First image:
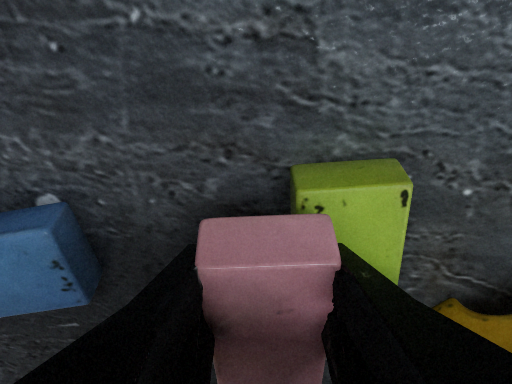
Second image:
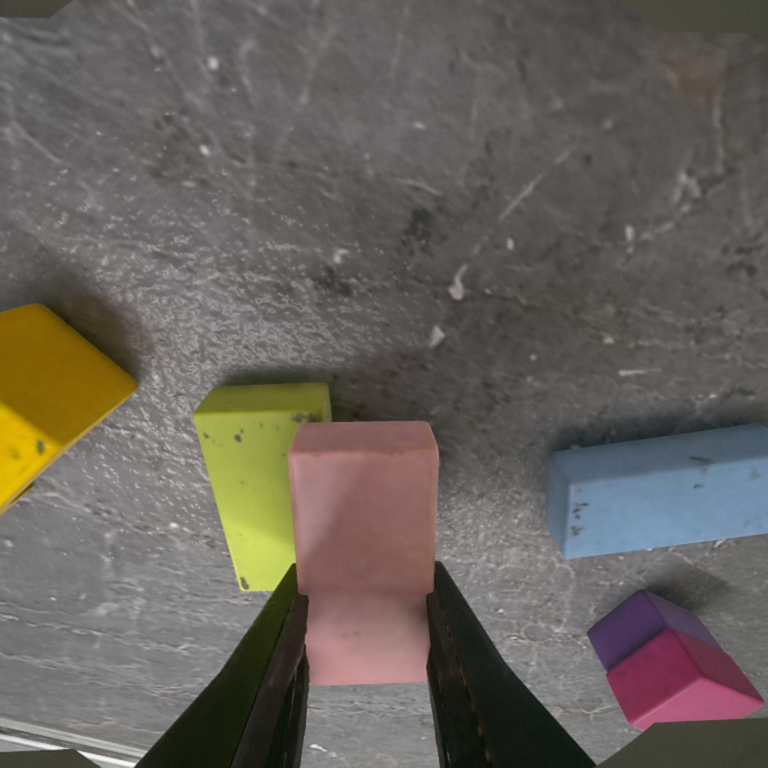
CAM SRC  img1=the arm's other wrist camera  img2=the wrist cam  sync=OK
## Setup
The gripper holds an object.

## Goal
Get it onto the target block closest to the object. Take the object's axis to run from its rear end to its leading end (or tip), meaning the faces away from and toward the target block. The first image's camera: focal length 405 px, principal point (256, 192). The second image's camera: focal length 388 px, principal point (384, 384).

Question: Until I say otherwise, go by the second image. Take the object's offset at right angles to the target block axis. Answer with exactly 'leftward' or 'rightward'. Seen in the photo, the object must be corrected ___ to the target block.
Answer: leftward

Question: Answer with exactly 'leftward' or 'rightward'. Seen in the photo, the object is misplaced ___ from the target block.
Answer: rightward

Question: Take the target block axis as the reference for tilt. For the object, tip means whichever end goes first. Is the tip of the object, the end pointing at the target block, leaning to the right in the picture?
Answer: Yes

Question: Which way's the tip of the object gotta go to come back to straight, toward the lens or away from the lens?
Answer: Toward

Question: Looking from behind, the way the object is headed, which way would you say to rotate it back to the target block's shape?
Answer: Counterclockwise.
